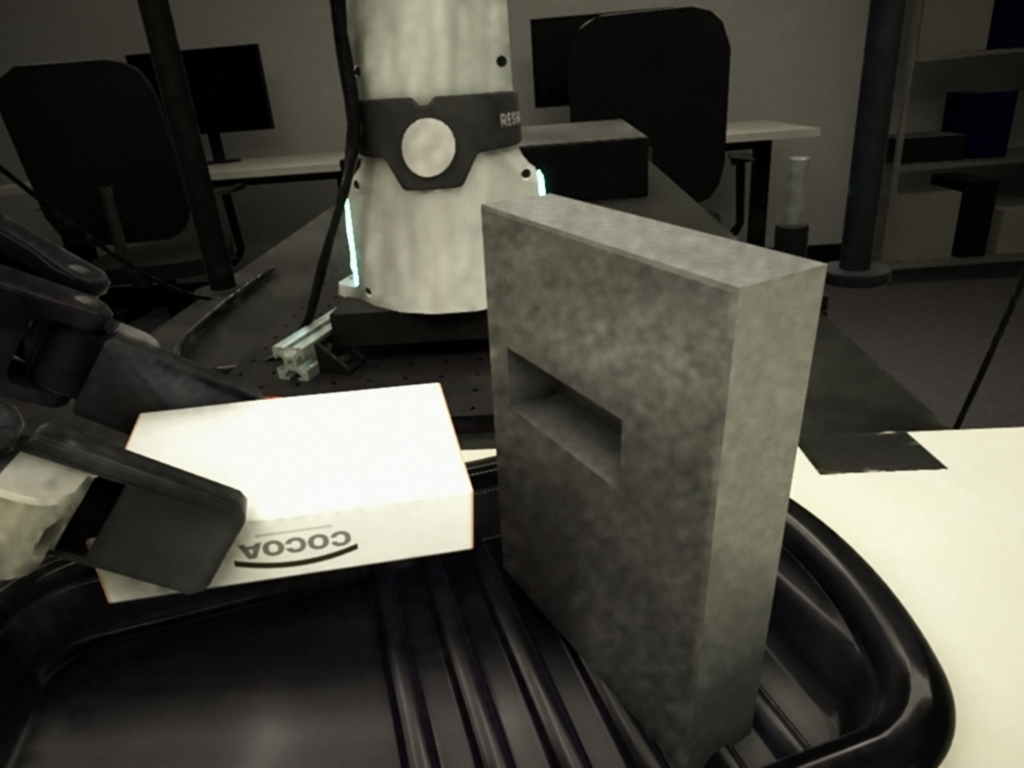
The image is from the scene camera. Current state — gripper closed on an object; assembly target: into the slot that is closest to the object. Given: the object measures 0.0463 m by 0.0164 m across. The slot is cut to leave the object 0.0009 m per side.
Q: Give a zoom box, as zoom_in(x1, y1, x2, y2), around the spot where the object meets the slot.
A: zoom_in(140, 130, 740, 730)
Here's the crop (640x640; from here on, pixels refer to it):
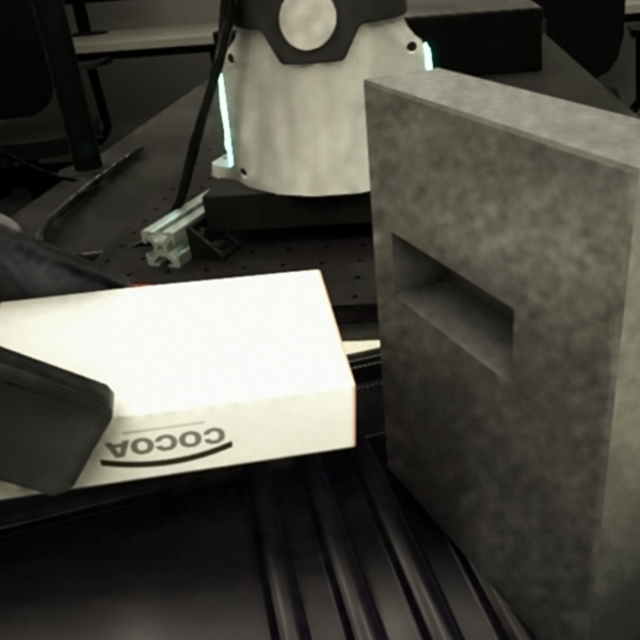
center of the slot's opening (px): [446, 301]
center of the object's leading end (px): [336, 350]
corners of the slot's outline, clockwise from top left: [391, 231], [514, 309], [511, 385], [394, 295]
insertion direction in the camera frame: [0.86, -0.26, 0.44]
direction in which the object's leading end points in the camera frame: [0.97, -0.10, 0.22]
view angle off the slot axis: 61.0°

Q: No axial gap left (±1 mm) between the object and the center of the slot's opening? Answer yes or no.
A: no
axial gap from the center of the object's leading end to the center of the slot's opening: 24.7 mm
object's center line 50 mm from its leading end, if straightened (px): [107, 427]
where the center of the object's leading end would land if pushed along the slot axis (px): [428, 318]

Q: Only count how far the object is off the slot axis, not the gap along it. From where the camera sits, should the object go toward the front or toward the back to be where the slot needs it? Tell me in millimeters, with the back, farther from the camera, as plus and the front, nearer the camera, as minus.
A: -11.2 mm

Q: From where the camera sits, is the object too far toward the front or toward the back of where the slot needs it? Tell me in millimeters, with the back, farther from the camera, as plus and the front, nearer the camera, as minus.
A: +11.2 mm

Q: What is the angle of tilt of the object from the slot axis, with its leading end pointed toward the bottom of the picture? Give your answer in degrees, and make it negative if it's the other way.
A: +11.5

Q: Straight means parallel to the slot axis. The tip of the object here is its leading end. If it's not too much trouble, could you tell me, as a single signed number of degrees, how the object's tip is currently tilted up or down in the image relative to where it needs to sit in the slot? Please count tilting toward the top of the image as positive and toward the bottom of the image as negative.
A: -11.5°

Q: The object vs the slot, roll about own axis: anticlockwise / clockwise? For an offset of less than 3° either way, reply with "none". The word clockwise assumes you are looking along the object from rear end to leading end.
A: clockwise

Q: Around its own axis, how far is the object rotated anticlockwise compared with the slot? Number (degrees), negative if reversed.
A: -5.1

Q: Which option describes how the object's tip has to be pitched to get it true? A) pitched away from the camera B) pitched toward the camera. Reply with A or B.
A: A

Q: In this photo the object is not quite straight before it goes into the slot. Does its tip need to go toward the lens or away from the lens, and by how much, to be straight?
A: Away from the lens, 12.2°

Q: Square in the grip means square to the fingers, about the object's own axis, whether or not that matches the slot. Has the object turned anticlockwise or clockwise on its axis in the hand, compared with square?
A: clockwise
